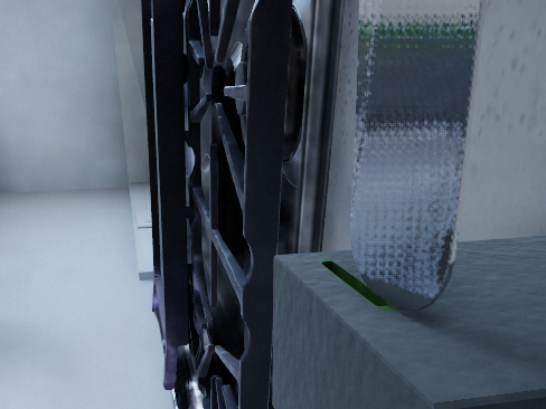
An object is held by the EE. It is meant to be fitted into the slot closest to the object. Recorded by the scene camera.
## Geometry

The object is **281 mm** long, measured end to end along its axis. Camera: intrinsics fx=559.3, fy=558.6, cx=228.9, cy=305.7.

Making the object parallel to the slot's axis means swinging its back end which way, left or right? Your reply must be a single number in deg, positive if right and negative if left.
+0.9
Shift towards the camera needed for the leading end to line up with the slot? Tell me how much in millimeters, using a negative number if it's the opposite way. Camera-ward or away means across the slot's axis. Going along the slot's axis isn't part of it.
-14
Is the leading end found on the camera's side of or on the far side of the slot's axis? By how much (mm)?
14 mm to the camera's side
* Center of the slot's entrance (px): (352, 281)
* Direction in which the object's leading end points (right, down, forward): [0.04, 0.93, 0.36]
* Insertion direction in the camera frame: [0.02, 0.94, 0.35]
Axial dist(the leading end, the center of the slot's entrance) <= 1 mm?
Yes
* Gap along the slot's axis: 1 mm
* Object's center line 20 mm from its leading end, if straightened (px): (400, 191)
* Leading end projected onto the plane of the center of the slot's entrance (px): (390, 306)
